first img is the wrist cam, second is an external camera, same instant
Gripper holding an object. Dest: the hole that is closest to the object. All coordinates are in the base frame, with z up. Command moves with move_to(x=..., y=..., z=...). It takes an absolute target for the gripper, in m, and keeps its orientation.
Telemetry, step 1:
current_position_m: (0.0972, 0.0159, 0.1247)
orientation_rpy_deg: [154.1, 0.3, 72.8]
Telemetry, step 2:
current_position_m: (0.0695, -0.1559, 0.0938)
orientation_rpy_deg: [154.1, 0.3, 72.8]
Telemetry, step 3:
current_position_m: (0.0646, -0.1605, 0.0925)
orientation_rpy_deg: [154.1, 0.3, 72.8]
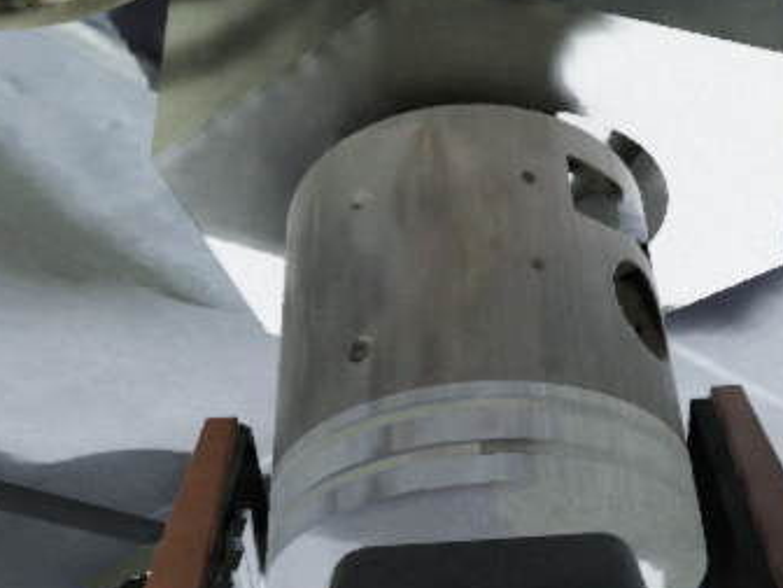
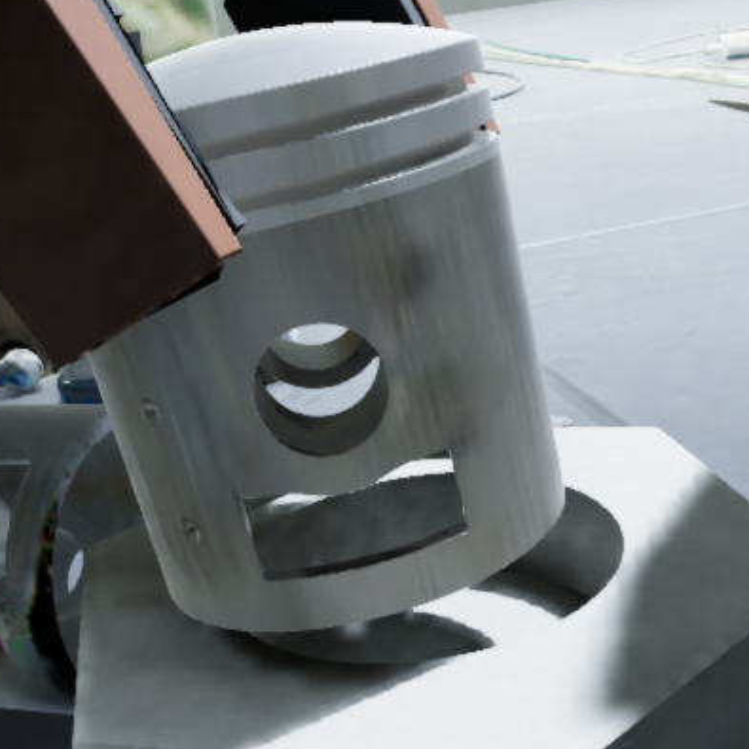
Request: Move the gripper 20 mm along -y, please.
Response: move_to(x=0.0646, y=-0.1805, z=0.0925)
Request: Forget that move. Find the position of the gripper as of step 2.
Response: (0.0695, -0.1559, 0.0938)
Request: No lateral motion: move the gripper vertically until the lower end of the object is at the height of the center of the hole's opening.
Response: move_to(x=0.0646, y=-0.1605, z=0.0866)
